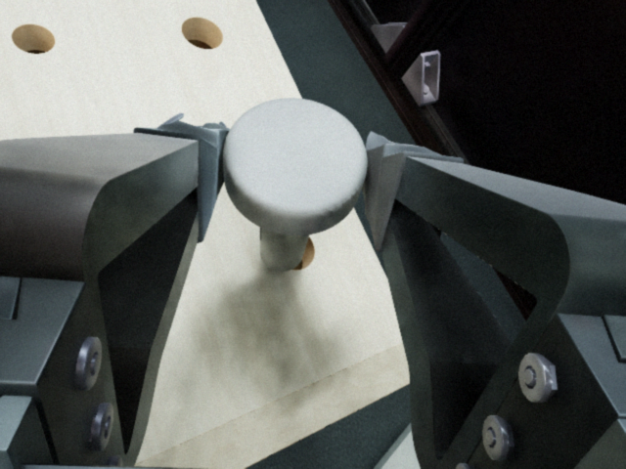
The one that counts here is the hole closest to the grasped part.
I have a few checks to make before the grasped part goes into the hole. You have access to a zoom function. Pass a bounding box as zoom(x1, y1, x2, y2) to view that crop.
zoom(240, 150, 440, 350)
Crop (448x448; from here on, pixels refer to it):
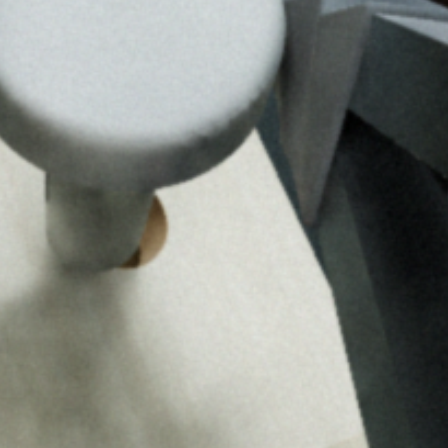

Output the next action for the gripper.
Tilt the grasped part's top 14° right, pivoting on its leading end. Move the grasped part 4.9 mm right and 2.9 mm up in the image. Then guide it straight in.

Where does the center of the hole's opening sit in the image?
[120, 220]

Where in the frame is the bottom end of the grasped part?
[93, 228]

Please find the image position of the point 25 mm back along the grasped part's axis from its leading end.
[106, 144]

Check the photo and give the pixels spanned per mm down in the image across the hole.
6.0

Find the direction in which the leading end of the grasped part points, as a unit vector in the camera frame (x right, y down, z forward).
[-0.12, 0.46, 0.88]

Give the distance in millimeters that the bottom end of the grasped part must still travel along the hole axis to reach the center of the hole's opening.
2.2 mm

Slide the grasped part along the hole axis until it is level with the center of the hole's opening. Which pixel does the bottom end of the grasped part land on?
[89, 233]
